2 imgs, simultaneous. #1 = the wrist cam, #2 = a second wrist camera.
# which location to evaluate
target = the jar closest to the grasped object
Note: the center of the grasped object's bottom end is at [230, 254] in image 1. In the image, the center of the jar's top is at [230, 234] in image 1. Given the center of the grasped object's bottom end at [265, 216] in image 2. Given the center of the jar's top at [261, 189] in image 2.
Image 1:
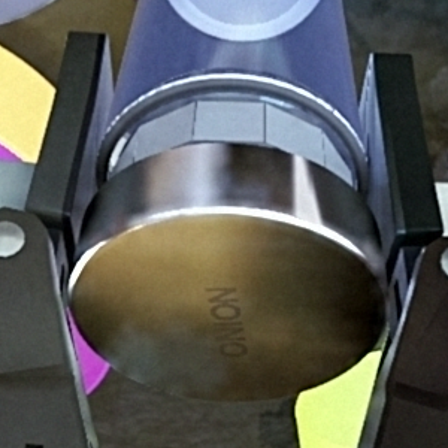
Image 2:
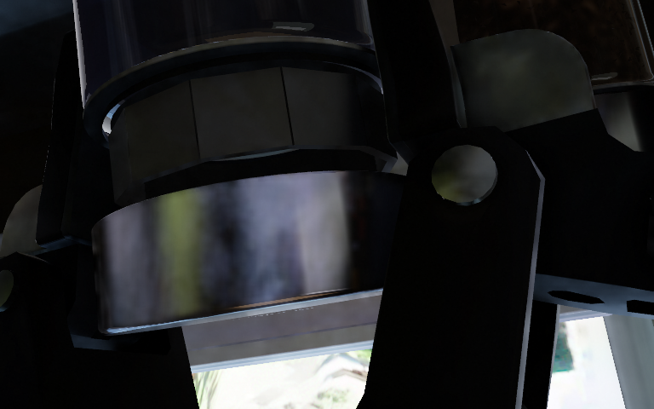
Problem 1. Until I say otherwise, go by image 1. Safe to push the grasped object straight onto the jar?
Yes. It's lined up and straight, so push it straight on.

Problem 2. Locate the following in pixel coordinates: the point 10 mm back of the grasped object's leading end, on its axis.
[228, 307]

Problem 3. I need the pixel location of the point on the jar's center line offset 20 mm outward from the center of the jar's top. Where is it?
[226, 341]

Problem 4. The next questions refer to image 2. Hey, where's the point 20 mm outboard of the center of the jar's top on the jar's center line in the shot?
[283, 337]

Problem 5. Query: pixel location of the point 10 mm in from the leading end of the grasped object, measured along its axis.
[275, 290]

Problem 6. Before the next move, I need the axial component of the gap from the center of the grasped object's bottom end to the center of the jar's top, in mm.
3.9 mm

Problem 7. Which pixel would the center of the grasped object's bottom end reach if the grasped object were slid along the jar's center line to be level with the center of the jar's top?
[260, 189]

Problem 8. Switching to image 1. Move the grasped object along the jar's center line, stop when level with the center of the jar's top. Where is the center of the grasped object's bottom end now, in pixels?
[230, 234]
